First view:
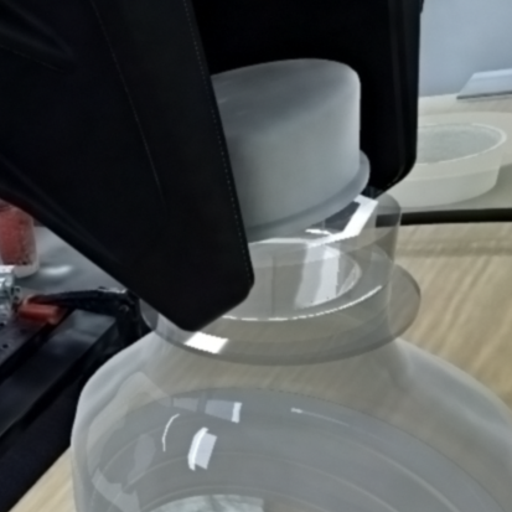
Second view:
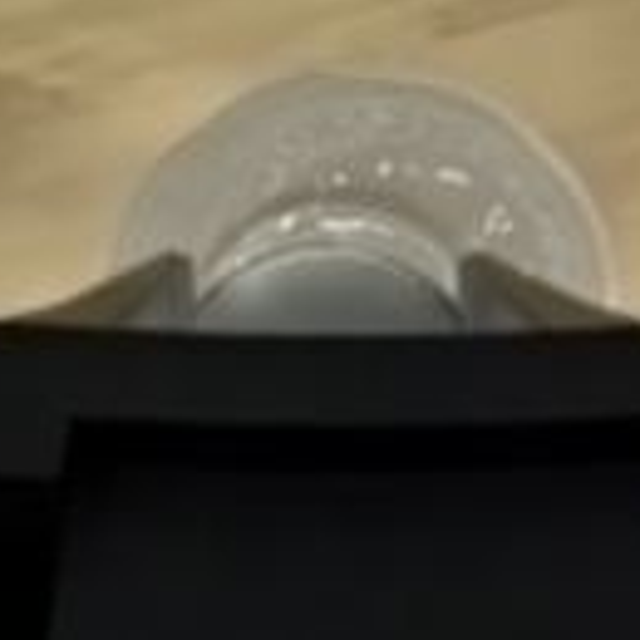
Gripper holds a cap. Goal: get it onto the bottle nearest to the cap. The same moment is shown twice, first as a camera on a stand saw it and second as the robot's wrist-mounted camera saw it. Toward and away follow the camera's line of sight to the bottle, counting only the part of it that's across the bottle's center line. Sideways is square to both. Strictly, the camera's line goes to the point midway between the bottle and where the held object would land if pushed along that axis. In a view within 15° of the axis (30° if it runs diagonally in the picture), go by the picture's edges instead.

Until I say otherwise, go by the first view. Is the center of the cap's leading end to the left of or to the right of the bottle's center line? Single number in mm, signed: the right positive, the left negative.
-4.3

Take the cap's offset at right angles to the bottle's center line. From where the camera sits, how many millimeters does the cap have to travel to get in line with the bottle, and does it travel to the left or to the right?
4.3 mm, to the right
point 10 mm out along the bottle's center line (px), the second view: (318, 339)
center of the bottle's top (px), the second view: (327, 333)

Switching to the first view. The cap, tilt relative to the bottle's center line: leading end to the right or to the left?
right

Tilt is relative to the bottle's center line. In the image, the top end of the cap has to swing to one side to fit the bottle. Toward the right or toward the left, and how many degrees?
Toward the right, 3°
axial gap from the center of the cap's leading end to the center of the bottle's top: 2.6 mm

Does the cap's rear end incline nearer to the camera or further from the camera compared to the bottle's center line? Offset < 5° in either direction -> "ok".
ok

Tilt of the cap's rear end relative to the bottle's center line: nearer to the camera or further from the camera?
nearer
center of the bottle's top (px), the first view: (261, 216)
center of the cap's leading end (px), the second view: (324, 388)
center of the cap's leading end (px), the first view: (221, 193)
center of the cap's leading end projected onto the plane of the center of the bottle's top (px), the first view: (222, 210)

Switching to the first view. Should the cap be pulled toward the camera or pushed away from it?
pulled

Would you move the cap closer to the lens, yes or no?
Yes
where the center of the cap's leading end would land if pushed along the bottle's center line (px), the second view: (326, 385)

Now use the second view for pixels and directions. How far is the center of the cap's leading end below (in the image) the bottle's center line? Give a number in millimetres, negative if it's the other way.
5.2

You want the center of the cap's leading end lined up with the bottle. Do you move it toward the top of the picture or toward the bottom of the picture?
up
